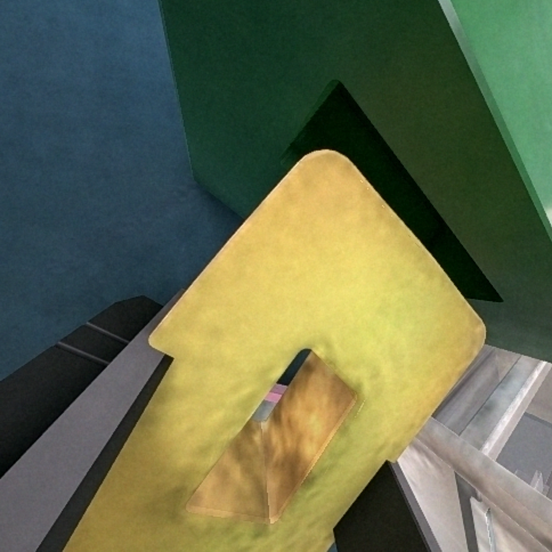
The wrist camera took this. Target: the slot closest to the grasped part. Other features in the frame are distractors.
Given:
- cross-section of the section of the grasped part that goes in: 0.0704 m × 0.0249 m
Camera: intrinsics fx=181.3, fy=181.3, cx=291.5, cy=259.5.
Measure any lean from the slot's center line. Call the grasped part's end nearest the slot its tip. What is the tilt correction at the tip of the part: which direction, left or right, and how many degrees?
Left, 11.3°

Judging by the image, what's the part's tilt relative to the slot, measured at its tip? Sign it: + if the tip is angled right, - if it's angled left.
11.3°

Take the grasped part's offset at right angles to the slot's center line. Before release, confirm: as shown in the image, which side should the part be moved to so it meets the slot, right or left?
Left

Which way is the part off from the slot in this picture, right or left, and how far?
Right, 1.4 mm

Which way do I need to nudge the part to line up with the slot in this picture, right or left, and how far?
Left, 1.4 mm

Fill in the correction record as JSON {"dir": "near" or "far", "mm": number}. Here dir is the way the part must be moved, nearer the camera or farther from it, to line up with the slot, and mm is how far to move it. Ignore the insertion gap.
{"dir": "near", "mm": 1.8}

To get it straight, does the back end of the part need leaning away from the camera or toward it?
Toward the camera

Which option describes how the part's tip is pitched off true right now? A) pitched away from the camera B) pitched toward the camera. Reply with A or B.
B

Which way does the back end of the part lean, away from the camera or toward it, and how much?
Away from the camera, 9.7 degrees.
